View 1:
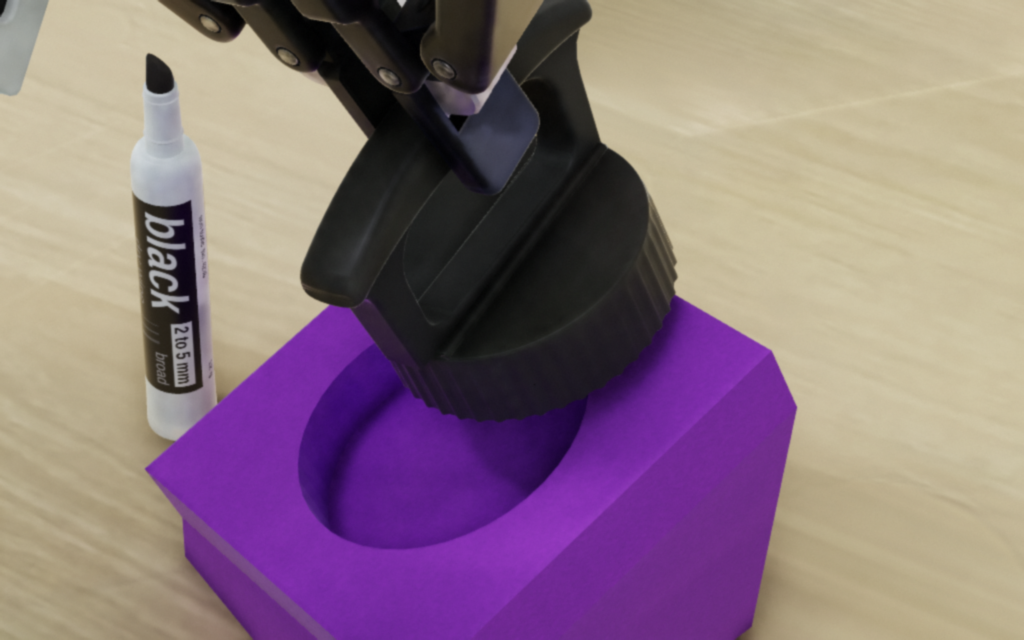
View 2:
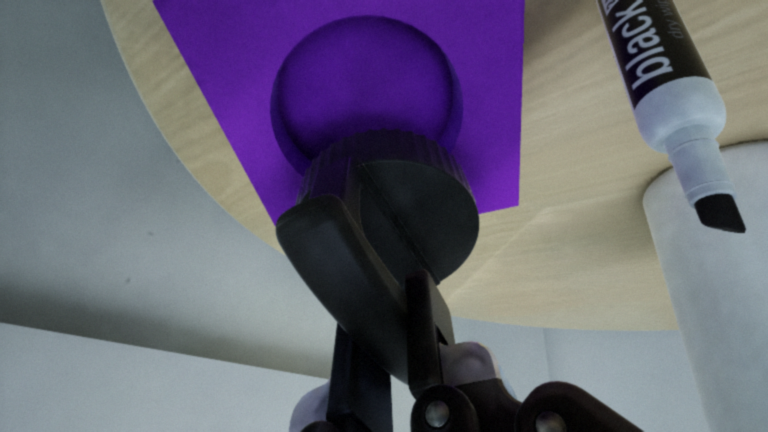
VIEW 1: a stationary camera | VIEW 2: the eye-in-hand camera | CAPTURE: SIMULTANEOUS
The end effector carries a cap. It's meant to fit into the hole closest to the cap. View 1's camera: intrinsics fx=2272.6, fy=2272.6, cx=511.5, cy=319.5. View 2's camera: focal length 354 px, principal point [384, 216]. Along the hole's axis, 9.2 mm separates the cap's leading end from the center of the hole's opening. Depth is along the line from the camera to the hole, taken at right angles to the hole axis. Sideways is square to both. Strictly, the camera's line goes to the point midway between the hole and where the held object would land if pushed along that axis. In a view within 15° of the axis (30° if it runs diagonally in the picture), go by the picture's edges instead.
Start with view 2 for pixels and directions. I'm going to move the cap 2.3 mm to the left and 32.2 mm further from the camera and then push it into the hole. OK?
Not yet. That move goes the wrong way. Move the cap 2.3 mm to the left and 32.2 mm nearer to the camera. Then guide it straight in.
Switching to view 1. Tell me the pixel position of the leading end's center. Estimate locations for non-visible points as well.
[532, 304]
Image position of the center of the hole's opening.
[440, 421]
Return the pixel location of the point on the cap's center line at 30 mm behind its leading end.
[486, 214]
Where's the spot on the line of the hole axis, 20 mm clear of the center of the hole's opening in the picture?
[405, 364]
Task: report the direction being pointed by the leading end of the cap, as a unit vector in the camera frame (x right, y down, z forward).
[0.33, 0.66, 0.68]
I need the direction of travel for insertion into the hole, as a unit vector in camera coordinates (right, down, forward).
[0.37, 0.65, 0.66]
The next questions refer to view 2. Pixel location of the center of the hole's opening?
[368, 122]
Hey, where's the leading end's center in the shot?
[383, 204]
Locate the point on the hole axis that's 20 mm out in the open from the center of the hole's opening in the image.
[371, 147]
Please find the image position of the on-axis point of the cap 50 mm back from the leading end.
[392, 306]
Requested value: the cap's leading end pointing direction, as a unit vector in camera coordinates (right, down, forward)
[-0.05, -0.64, 0.77]
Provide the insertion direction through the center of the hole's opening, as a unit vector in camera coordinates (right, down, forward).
[-0.07, -0.62, 0.78]
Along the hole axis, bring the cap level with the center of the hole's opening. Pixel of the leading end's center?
[382, 192]
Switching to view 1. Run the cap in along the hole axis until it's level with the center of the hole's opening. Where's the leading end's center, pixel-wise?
[546, 331]
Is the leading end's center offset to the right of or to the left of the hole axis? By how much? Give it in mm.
Right, 31.2 mm
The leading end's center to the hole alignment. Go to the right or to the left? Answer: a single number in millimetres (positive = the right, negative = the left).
-31.2
